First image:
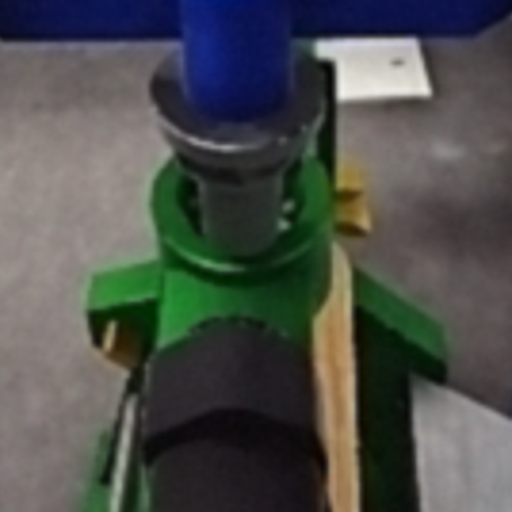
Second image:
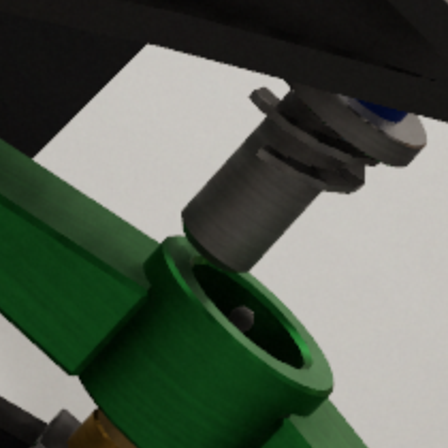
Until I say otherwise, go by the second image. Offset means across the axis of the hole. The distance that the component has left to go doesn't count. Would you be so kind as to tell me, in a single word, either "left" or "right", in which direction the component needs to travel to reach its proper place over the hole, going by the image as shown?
right
